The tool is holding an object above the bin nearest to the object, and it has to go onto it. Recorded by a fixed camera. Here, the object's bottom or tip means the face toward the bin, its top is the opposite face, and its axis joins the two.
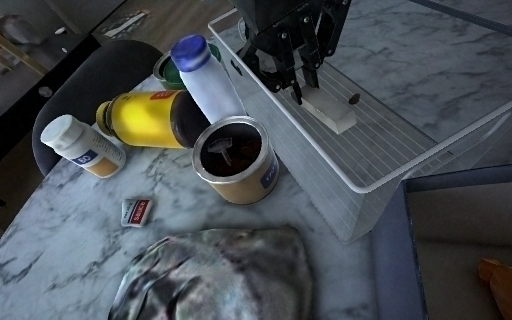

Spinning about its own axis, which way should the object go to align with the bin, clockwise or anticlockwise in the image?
It should go anticlockwise.
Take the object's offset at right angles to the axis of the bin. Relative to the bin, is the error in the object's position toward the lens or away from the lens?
Away from the lens
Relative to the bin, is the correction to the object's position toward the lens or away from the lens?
Toward the lens
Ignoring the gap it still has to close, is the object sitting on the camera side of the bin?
No
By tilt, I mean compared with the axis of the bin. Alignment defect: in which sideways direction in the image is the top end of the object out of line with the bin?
Left
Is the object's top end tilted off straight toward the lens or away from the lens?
Away from the lens, 10 degrees.
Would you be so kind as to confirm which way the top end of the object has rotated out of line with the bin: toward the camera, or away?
Away
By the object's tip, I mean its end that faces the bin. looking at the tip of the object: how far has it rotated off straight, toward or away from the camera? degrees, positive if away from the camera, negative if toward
-10°
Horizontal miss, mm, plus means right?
-4.5 mm
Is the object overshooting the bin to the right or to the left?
left
